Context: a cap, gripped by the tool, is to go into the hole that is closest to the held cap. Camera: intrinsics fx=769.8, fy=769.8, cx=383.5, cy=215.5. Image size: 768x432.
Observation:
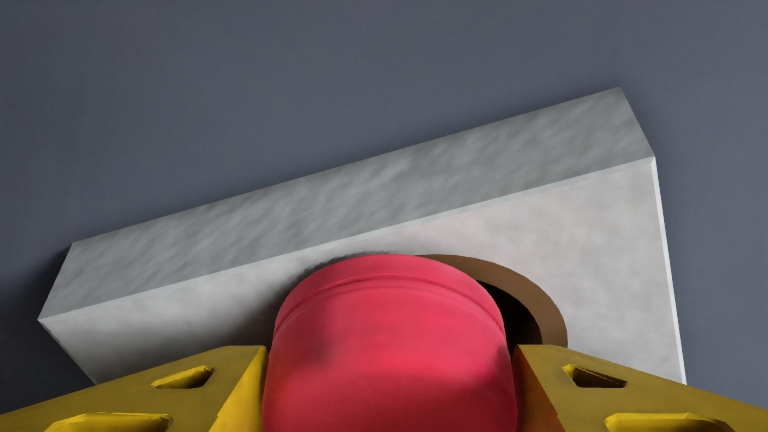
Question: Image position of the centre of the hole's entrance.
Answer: (428, 356)

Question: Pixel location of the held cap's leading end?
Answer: (389, 337)

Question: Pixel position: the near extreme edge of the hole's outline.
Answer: (426, 274)

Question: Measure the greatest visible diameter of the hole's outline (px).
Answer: 227 px

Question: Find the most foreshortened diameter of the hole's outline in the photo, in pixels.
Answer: 150 px

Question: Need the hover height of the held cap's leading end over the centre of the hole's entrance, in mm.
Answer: 1 mm

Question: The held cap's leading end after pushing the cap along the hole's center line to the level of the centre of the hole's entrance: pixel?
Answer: (389, 329)

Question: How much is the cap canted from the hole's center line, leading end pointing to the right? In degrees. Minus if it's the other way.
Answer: 1

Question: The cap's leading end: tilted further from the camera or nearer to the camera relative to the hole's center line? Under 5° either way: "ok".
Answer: ok

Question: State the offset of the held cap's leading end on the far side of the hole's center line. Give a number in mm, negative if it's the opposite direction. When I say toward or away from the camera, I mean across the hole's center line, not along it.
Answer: -6
